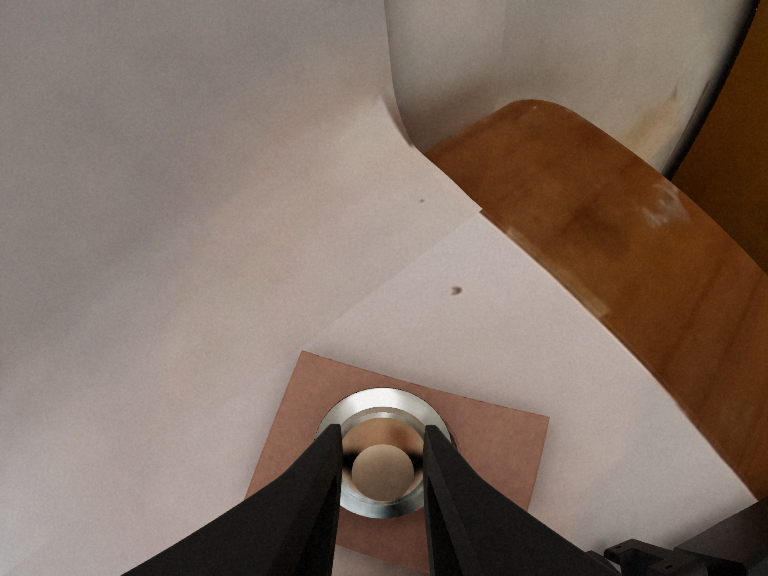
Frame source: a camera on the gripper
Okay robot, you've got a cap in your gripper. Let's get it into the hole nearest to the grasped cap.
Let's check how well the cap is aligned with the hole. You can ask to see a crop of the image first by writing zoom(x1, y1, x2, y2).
zoom(260, 306, 530, 576)
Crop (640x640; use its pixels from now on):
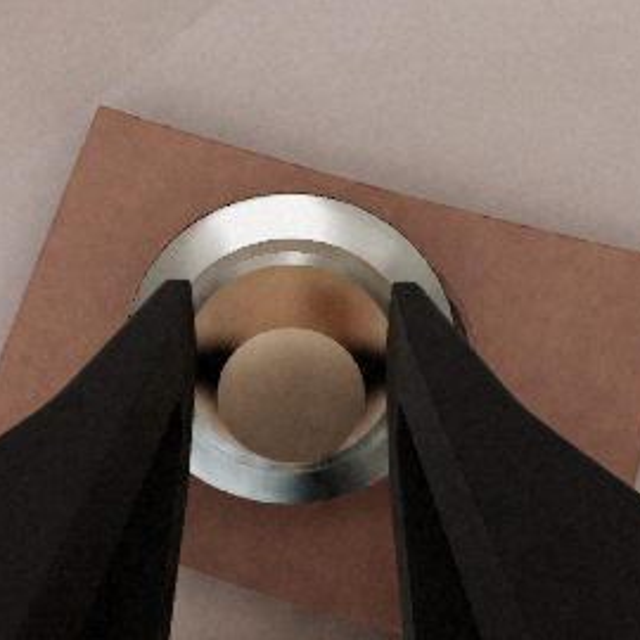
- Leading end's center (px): (290, 351)
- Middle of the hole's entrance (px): (346, 361)
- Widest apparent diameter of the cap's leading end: 327 px
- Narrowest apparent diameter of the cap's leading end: 304 px
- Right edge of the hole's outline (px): (477, 356)
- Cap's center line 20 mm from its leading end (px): (291, 396)
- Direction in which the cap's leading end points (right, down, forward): [-0.01, 0.16, 0.99]
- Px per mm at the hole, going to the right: 5.6
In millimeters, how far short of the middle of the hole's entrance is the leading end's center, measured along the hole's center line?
Hard to tell when looking along the axis: roughly 32 to 49 mm. A side view would settle it.
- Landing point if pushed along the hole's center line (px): (311, 364)
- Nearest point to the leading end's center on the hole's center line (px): (335, 348)
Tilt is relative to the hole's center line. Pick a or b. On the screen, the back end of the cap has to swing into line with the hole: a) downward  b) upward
b
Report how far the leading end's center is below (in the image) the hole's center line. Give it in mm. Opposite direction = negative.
0.4
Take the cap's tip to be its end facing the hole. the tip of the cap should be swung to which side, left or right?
right
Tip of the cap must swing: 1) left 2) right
2
